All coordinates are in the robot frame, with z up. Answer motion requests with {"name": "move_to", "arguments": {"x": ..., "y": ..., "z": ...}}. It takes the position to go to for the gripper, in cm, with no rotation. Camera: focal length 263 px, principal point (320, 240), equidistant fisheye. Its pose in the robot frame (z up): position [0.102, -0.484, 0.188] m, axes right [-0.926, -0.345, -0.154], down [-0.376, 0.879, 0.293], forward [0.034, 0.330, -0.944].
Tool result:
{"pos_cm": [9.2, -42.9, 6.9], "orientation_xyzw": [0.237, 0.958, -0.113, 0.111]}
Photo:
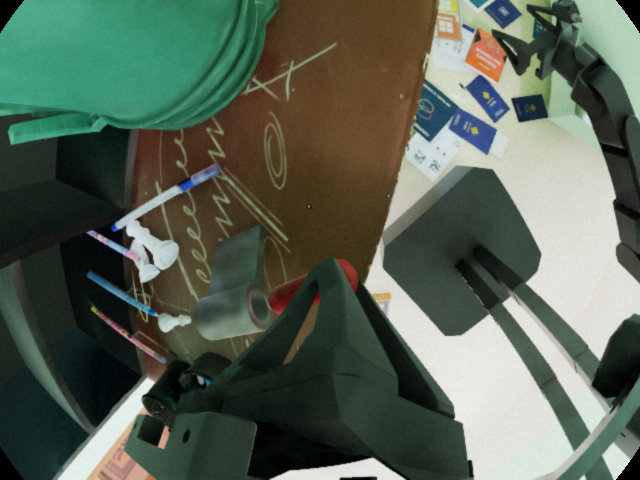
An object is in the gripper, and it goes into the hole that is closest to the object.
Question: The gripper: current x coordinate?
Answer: 9.2

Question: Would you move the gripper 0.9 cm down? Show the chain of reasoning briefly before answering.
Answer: Now at [9.2, -42.9, 6.9]
Move by [0.0, 0.0, -0.9]
x: 9.2 + 0.0 = 9.2
y: -42.9 + 0.0 = -42.9
z: 6.9 - 0.9 = 6.0
So: {"name": "move_to", "arguments": {"x": 9.2, "y": -42.9, "z": 6.0}}

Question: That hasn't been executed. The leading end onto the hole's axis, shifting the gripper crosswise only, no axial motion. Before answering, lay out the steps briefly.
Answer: Now at [9.2, -42.9, 6.9]
Move by [0.2, -0.3, 0.7]
x: 9.2 + 0.2 = 9.4
y: -42.9 - 0.3 = -43.2
z: 6.9 + 0.7 = 7.6
So: {"name": "move_to", "arguments": {"x": 9.4, "y": -43.2, "z": 7.6}}

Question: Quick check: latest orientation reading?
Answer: [0.237, 0.958, -0.113, 0.111]
